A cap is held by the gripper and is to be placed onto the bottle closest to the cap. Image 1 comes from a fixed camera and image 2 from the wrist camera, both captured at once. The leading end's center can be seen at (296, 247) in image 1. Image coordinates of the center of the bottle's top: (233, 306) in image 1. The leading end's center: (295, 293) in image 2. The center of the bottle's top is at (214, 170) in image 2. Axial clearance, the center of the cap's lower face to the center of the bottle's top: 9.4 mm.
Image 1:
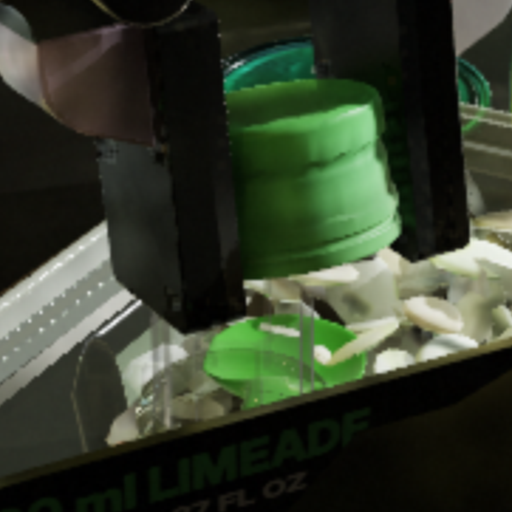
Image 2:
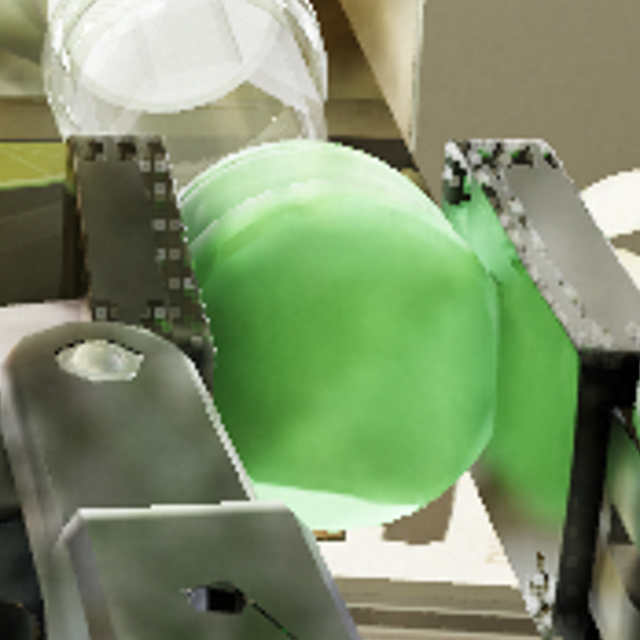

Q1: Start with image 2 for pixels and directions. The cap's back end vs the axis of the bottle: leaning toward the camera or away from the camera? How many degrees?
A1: 15° toward
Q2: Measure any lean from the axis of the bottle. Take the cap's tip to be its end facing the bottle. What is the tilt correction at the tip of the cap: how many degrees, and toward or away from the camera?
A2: 15° toward the camera
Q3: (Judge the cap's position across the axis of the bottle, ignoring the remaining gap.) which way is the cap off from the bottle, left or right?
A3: right
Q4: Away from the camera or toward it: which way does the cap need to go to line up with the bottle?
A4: toward
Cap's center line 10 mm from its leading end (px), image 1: (282, 165)
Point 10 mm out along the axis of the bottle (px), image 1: (231, 232)
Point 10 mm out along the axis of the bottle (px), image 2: (233, 234)
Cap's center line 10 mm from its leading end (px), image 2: (318, 335)
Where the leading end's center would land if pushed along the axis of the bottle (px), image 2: (275, 231)
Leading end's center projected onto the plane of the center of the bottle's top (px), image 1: (296, 316)
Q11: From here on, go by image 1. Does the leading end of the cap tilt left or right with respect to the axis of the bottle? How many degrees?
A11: 9° right
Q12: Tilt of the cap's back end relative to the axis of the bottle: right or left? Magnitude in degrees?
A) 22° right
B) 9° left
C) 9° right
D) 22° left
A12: B
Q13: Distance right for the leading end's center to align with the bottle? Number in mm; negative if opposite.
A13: -7.5
